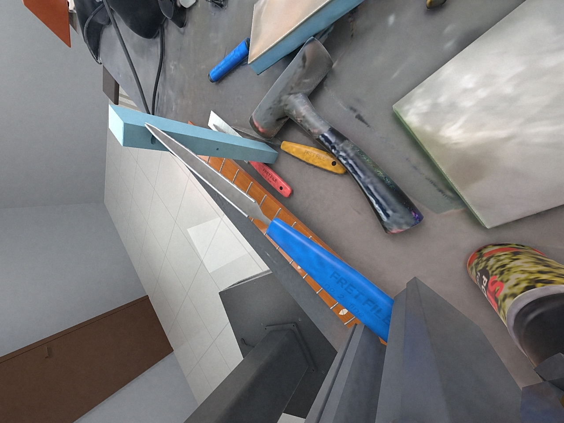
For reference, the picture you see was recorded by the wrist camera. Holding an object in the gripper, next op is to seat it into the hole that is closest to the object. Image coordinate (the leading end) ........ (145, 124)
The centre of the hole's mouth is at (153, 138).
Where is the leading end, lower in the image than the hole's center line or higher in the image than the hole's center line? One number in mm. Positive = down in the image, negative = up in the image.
-11
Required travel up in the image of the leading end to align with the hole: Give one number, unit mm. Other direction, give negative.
-11
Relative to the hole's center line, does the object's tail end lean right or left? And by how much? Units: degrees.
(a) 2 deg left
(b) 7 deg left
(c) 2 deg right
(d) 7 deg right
d
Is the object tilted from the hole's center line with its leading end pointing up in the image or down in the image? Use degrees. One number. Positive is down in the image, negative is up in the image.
-5
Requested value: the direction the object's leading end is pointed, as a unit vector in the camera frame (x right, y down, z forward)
[-0.76, -0.59, 0.26]
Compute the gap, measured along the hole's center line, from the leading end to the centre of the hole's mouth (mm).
1
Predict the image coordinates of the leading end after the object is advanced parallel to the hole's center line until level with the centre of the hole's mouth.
(145, 123)
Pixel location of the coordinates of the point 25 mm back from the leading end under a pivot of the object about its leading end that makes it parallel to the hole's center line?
(161, 141)
